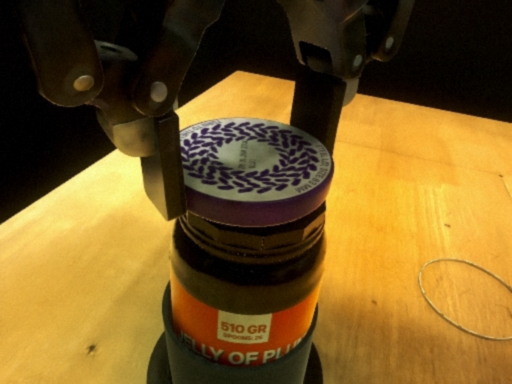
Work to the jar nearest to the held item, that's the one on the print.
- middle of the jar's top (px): (254, 187)
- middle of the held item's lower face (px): (247, 173)
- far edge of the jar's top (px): (256, 152)
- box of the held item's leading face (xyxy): [163, 136, 329, 228]
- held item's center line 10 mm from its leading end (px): (248, 151)
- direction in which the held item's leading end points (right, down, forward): [-0.07, 0.81, 0.58]
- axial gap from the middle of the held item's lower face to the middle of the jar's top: 5.4 mm
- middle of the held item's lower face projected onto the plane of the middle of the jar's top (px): (246, 184)
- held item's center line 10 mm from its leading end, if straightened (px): (249, 151)
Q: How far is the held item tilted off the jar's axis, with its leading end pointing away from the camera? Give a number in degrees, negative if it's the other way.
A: 1
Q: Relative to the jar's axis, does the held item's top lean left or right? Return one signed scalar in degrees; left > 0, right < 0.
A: 1
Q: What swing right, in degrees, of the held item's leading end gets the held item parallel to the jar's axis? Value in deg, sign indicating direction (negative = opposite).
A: -1
